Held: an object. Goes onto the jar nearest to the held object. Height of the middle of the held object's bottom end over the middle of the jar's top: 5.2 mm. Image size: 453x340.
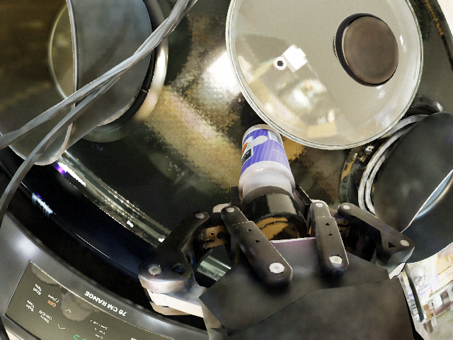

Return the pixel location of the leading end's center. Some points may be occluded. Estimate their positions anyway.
[270, 218]

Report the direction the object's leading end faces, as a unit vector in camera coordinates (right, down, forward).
[0.00, -0.47, 0.88]

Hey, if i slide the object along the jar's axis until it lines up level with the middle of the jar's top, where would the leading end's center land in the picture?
[270, 213]

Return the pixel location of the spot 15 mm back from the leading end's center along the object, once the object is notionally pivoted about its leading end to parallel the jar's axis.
[271, 234]

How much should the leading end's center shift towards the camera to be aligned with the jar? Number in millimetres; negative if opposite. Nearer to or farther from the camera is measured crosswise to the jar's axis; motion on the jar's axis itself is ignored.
6.4

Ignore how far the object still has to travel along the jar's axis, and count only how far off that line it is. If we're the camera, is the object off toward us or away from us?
away from us

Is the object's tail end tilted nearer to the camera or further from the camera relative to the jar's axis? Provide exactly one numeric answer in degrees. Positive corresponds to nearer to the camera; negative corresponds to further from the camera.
4.8

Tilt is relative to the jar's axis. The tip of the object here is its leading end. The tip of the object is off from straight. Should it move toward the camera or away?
toward

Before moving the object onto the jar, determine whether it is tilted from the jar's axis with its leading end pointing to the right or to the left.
left

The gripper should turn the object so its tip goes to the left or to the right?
So the tip goes to the right.
